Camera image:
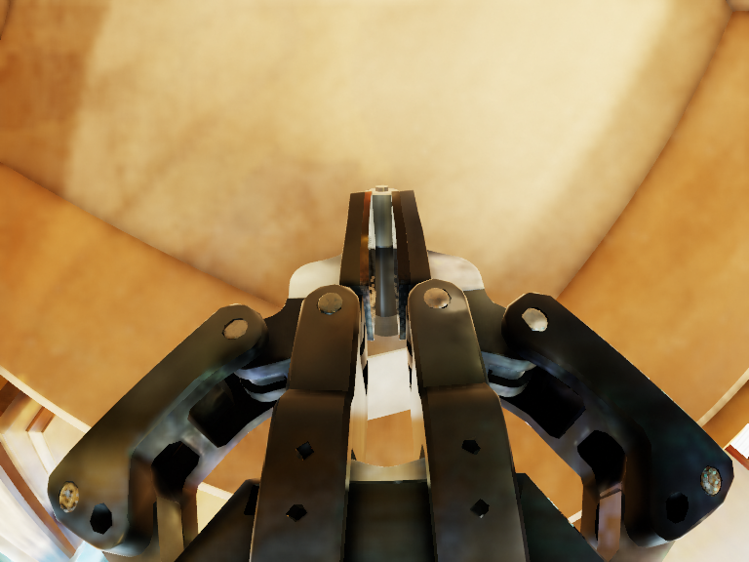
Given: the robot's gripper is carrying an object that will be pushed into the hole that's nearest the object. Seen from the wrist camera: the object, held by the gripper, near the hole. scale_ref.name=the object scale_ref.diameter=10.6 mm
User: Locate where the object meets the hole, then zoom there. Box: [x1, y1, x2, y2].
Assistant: [290, 190, 490, 390]
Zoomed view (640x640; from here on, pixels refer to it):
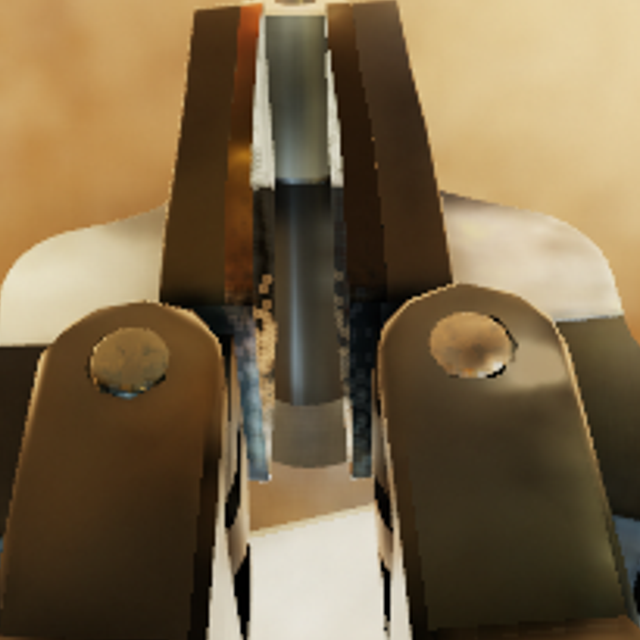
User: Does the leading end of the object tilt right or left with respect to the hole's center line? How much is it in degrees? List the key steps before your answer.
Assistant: Leading end at (308, 385)
30 mm back along its center line: (300, 127)
If it were straight, that would be at (297, 128)
The difference has a component of 3.3 px right
At about 10.27 px/mm, that's 3.3 / 10.27 = 0.3 mm
Its back end leans asin(0.3 / 30) = 1° that way, so its leading end points left
=> Left, 1 degree
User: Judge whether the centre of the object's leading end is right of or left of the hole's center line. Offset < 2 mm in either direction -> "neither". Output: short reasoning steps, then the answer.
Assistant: Leading end at (308, 385), hole at (314, 427)
Gap along the axis ≈ 7.7 mm
Pushed straight in, it lands at (310, 441)
Its miss has a component of 3.7 px left
Scale that way ≈ 8.77 px/mm
Offset = 3.7 / 8.77 = 0.4 mm
=> neither
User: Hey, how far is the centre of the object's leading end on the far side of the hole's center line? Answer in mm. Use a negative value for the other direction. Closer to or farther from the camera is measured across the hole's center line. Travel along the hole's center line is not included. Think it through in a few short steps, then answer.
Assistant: Leading end at (308, 385), hole at (314, 427)
Gap along the axis ≈ 7.7 mm
Pushed straight in, it lands at (310, 441)
Its miss has a component of 13.9 px towards the camera
Scale that way ≈ 5.19 px/mm
Offset = 13.9 / 5.19 = 2.7 mm
=> -2.7
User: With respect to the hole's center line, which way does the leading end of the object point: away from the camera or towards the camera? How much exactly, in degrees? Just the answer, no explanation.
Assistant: 0 degrees
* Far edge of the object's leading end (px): (307, 359)
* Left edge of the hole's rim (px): (246, 430)
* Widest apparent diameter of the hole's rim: 133 px
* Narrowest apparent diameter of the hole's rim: 77 px
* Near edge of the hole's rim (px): (315, 468)
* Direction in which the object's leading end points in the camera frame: [0.04, 0.87, 0.48]
